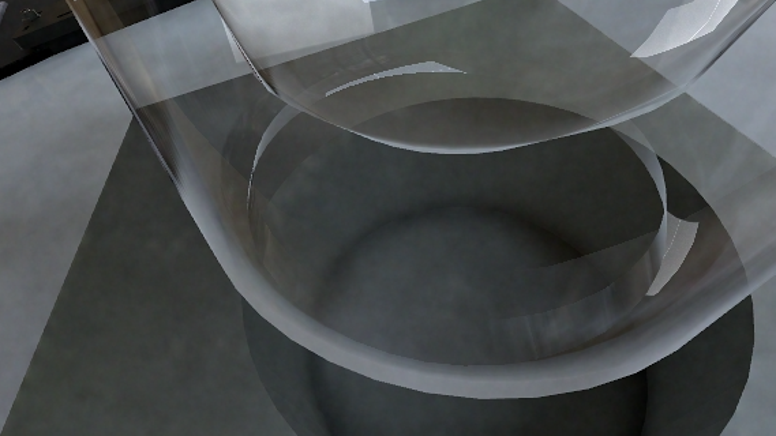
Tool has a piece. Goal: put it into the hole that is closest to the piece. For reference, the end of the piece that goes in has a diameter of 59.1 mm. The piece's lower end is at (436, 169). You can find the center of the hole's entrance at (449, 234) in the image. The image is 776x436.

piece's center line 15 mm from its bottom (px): (446, 66)
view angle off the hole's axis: 34°
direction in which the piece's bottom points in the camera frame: [0.11, 0.69, 0.71]
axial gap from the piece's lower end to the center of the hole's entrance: 8.0 mm
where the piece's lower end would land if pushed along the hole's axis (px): (440, 206)
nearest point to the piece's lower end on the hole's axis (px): (446, 198)
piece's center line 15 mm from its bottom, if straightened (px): (426, 72)

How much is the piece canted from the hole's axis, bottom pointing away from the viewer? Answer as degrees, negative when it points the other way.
-3

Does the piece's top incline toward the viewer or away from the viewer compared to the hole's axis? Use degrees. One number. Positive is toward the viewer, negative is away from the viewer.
-3

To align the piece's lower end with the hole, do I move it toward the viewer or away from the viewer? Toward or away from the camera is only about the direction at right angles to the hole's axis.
toward

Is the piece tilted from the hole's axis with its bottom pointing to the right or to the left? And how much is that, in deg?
left, 8°

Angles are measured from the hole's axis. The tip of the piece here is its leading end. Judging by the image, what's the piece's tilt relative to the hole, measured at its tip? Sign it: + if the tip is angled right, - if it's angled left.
-8°

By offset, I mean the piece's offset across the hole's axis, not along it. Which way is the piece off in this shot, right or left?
It's off to the left.
